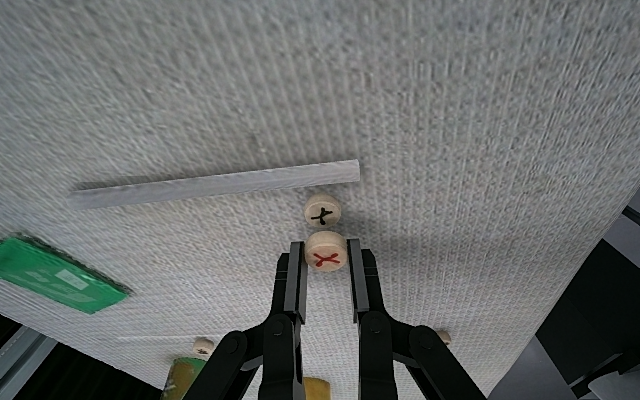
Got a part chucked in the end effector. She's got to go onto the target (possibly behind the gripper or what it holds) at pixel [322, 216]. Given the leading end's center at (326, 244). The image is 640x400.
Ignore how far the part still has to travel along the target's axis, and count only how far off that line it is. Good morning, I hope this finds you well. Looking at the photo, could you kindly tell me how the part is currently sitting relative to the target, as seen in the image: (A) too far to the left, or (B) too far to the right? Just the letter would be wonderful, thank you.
B

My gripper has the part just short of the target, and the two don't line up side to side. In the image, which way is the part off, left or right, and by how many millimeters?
Right, 2.1 mm

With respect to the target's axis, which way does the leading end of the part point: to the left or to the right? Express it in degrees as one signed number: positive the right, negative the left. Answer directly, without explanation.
0.3

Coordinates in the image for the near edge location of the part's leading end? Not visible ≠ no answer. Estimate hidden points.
(326, 229)

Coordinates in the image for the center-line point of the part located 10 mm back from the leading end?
(326, 257)

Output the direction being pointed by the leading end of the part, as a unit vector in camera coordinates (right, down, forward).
[0.02, -0.61, 0.79]

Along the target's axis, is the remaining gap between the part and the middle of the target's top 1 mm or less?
No

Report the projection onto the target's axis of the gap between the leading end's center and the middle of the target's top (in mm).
23.9 mm

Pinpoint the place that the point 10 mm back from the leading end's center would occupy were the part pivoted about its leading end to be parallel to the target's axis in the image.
(326, 257)

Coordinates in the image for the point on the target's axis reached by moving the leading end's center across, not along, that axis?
(322, 243)

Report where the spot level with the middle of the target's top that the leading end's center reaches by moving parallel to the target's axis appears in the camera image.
(325, 216)
